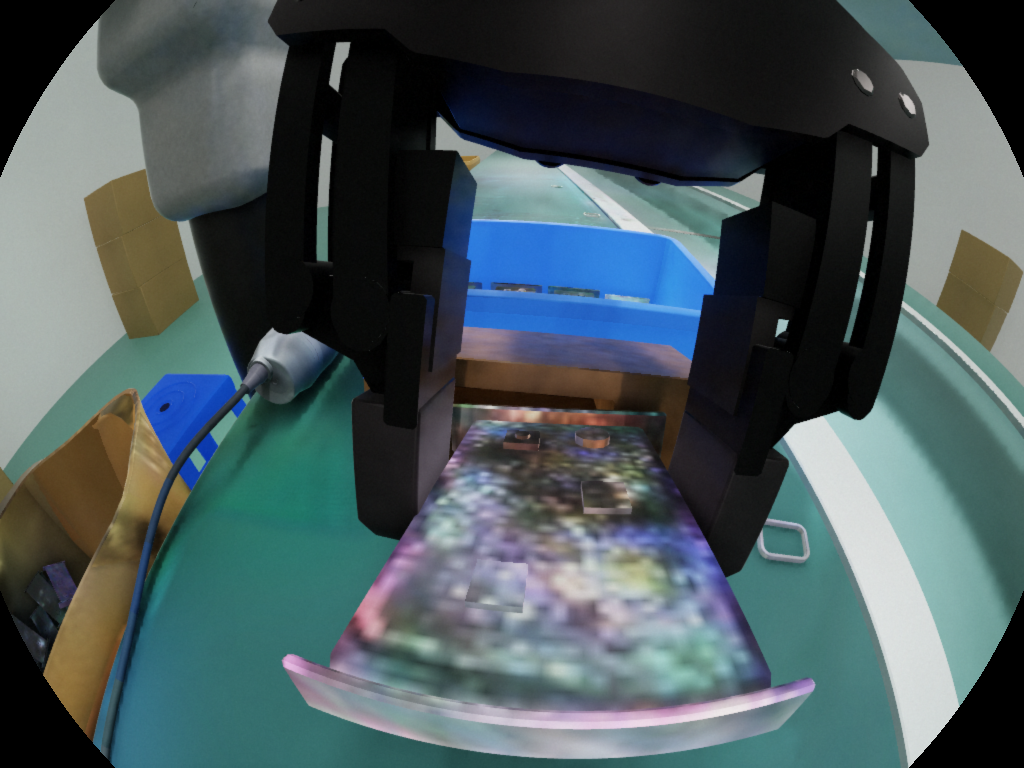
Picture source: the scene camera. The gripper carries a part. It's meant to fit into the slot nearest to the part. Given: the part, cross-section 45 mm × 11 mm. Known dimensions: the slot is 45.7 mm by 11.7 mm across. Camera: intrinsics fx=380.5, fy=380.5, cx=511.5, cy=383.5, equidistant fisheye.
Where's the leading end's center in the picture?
(557, 432)
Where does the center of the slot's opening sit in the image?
(509, 416)
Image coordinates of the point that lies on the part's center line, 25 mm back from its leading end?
(558, 491)
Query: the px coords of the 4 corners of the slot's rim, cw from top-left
(410, 381), (615, 400), (607, 448), (412, 428)
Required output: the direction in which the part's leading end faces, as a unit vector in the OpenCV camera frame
[0.11, -0.23, 0.97]
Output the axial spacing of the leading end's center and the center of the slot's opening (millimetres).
5 mm
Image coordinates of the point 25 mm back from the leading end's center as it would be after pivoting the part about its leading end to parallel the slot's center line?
(559, 501)
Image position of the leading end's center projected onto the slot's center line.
(506, 425)
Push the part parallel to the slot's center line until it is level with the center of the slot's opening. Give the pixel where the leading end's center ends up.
(557, 422)
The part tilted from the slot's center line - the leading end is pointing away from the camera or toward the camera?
away
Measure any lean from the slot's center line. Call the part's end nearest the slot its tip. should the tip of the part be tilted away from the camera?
no
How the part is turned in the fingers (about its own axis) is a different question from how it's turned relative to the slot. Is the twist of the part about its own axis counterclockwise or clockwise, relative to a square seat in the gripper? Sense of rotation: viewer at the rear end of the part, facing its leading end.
counterclockwise
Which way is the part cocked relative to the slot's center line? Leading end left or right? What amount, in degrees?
right, 1°
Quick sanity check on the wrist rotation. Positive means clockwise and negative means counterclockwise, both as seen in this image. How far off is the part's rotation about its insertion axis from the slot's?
-3°
